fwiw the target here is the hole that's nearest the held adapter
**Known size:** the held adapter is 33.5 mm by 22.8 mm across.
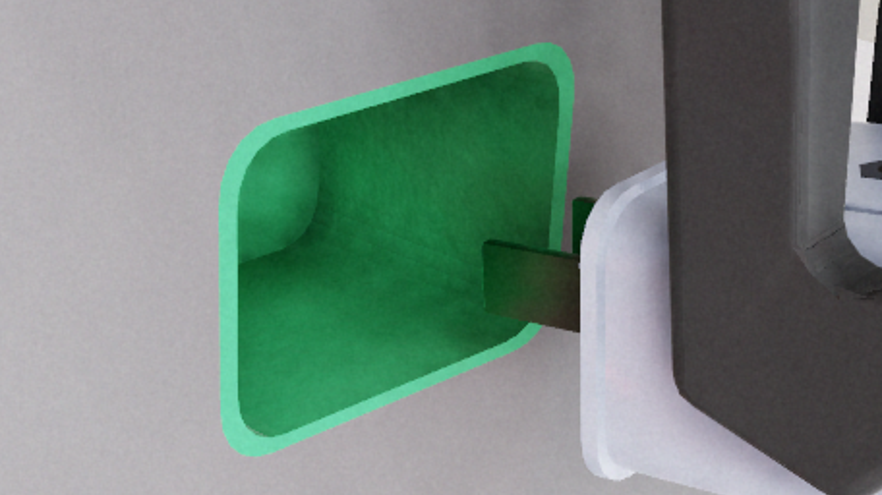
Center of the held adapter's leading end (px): (531, 252)
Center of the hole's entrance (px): (405, 246)
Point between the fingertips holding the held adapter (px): (858, 353)
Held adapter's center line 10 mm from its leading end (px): (637, 272)
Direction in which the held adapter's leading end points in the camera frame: [-0.69, -0.21, 0.70]
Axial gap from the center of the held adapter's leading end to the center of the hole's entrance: 4.2 mm
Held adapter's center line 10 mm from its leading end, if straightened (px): (628, 287)
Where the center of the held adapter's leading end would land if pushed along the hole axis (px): (494, 239)
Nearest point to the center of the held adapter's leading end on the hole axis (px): (443, 260)
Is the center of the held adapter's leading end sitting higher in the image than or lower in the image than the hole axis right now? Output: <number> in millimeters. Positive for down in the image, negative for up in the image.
-3.1
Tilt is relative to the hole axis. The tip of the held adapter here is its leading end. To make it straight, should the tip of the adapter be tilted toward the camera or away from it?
The tip should be tilted 3° away from the camera.
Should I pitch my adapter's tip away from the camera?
Yes.
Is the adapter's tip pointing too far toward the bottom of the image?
Yes
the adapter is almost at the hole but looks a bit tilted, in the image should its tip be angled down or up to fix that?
its tip should be angled up.
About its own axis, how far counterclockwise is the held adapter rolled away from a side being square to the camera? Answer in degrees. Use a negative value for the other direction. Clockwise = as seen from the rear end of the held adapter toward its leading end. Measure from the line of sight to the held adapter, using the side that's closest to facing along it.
23
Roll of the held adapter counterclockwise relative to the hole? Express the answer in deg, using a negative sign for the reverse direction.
0
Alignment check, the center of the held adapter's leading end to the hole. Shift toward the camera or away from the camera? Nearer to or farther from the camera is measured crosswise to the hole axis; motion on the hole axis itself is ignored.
Toward
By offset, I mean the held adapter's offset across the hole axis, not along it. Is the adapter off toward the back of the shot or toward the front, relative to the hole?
Toward the back
